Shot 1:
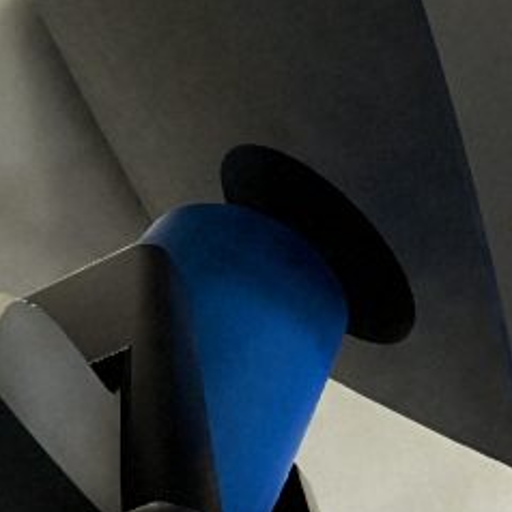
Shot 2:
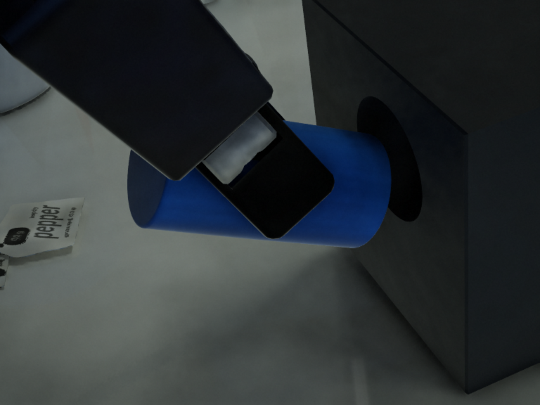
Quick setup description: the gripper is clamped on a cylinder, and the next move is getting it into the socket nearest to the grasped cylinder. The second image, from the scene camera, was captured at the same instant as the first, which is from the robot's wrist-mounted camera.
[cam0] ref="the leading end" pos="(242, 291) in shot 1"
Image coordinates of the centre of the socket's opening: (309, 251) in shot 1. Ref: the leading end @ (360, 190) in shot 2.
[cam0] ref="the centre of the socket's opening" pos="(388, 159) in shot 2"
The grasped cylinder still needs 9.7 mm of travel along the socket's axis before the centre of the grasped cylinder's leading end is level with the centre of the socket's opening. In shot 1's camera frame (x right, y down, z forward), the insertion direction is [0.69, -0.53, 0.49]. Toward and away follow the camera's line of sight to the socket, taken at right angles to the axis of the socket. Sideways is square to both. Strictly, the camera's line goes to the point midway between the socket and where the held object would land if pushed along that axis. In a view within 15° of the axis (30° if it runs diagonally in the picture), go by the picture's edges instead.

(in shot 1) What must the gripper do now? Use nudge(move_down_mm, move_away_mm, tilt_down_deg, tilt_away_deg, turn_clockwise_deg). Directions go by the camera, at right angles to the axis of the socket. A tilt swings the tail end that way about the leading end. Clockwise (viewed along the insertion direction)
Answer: nudge(2.3, -5.3, -13, 25, 0)
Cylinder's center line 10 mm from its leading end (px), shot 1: (212, 339)
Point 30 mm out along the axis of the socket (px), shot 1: (148, 395)
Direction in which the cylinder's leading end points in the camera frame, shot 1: [0.35, -0.45, 0.82]
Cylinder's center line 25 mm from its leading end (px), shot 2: (277, 180)
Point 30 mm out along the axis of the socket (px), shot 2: (287, 197)
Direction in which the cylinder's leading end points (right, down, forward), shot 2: [0.89, 0.10, 0.44]
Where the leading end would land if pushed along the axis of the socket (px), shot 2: (391, 178)
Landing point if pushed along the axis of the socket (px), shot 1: (288, 249)

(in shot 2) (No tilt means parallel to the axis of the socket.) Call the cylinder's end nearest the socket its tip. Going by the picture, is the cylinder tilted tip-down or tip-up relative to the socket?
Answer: tip-down

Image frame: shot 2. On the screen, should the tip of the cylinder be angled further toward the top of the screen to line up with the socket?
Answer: Yes
